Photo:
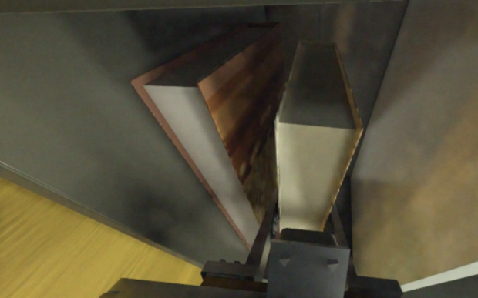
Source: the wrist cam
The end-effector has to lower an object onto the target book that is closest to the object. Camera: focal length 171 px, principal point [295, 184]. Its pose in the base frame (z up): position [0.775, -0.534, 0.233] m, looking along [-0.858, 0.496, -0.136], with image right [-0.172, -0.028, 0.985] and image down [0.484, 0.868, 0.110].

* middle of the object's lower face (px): [288, 171]
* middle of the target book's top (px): [277, 165]
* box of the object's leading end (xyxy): [273, 39, 299, 266]
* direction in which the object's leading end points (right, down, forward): [-1.00, -0.10, 0.01]
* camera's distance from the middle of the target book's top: 23.9 cm
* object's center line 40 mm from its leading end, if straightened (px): [319, 174]
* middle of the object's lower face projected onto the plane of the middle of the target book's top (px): [274, 170]
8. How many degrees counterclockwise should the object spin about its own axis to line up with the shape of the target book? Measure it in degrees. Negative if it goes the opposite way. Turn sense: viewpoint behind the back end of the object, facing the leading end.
+1
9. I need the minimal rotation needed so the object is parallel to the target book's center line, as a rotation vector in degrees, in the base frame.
[3, 6, 0]
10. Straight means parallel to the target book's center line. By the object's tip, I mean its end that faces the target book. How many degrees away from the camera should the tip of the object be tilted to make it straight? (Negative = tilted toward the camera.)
7°
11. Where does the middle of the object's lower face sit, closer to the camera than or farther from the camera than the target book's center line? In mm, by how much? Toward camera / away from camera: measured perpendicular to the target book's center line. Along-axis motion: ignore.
Can't tell exactly from this view: somewhere between 22.0 mm closer and 1.0 mm farther. A closer look or another angle would help.
